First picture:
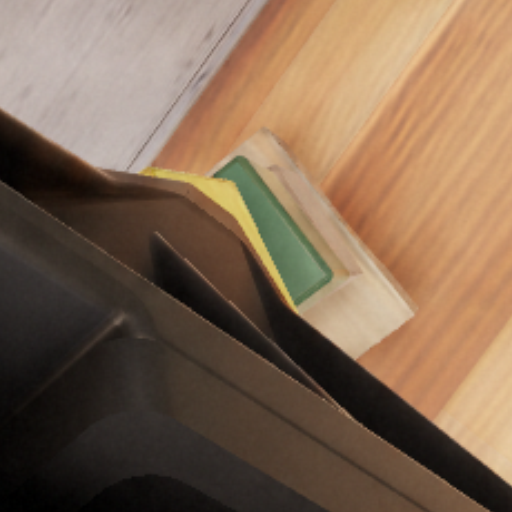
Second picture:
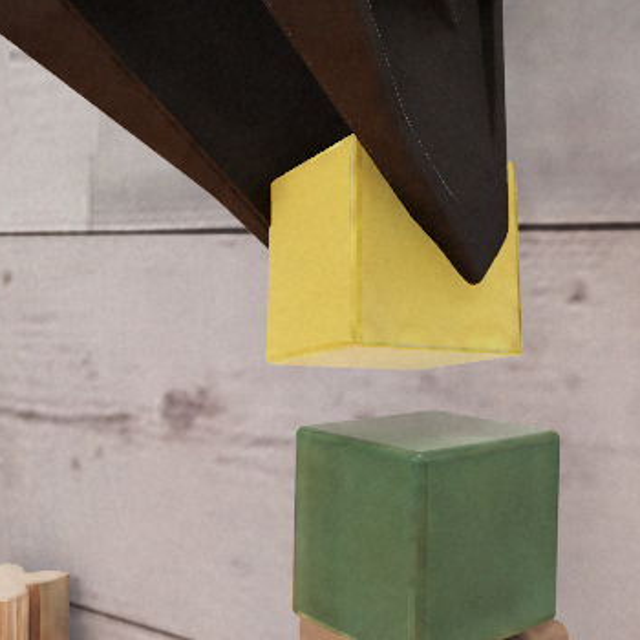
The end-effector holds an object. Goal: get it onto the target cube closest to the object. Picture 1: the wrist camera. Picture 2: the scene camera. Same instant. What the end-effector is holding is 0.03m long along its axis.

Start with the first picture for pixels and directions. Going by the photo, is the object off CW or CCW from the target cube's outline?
It's off 9° CW.
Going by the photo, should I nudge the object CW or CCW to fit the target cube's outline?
Nudge it 9° CCW.
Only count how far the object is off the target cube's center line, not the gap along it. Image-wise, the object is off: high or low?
Low
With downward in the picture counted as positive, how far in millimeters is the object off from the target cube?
+5.5 mm
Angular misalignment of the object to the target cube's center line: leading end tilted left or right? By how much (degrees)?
right, 11°
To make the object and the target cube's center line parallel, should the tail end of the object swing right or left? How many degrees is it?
right, 11°
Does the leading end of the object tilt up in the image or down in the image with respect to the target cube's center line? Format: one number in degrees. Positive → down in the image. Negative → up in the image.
-1
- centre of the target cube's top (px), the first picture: [227, 258]
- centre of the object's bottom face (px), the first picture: [204, 288]
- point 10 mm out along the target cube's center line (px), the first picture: [214, 257]
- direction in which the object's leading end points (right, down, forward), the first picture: [0.48, 0.12, 0.87]
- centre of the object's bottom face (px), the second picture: [391, 360]
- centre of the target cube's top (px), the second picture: [428, 427]
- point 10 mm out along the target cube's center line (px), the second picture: [429, 361]
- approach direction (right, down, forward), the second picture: [-0.02, 1.00, 0.00]
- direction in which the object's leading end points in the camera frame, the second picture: [0.02, 0.98, -0.19]
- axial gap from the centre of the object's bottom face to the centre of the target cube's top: 10.0 mm
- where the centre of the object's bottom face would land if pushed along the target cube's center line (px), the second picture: [390, 425]
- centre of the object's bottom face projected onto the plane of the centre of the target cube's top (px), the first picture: [218, 287]
